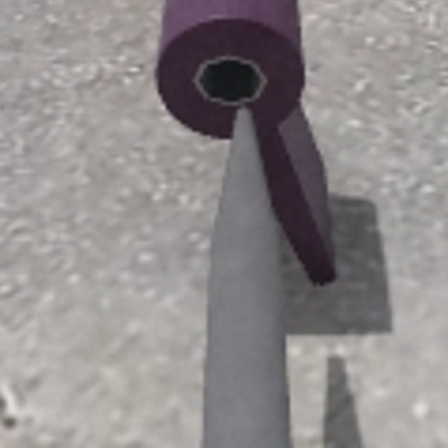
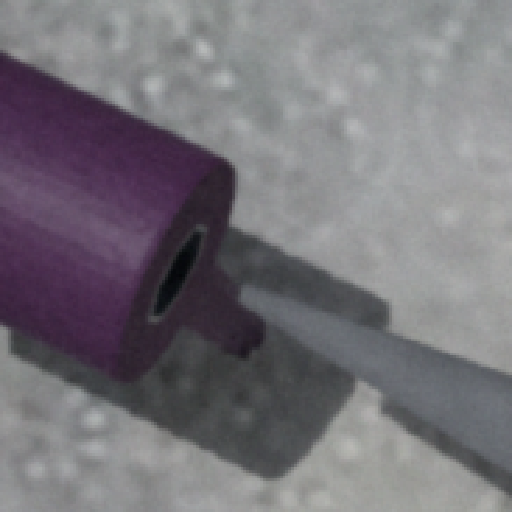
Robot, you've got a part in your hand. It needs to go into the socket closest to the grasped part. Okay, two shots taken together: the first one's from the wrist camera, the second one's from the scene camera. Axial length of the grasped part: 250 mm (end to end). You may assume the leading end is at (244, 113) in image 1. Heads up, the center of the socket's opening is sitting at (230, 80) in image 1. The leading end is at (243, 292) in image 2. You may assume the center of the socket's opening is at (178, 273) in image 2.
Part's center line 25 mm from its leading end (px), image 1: (244, 243)
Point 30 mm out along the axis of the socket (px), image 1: (228, 229)
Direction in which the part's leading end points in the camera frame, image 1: [0.00, -0.52, 0.86]
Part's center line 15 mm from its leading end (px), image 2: (400, 369)
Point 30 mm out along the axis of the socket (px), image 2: (496, 428)
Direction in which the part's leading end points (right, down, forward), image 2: [-0.88, -0.44, 0.18]
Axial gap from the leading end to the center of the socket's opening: 5 mm
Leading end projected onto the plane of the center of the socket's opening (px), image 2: (189, 265)
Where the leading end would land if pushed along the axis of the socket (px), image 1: (243, 91)
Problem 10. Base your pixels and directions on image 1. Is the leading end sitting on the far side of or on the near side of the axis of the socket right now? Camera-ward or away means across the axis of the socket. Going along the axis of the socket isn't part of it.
Far side
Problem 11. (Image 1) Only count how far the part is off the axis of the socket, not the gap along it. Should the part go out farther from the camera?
No
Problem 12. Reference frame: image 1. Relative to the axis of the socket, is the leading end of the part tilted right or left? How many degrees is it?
0°
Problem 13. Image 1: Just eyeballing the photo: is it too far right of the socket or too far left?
It's too far right.
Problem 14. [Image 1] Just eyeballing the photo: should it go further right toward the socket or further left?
It should go further left.
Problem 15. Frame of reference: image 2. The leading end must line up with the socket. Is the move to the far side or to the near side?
Near side
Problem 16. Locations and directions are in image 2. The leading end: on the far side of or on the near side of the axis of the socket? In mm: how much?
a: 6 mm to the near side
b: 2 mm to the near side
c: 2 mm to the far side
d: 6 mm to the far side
c
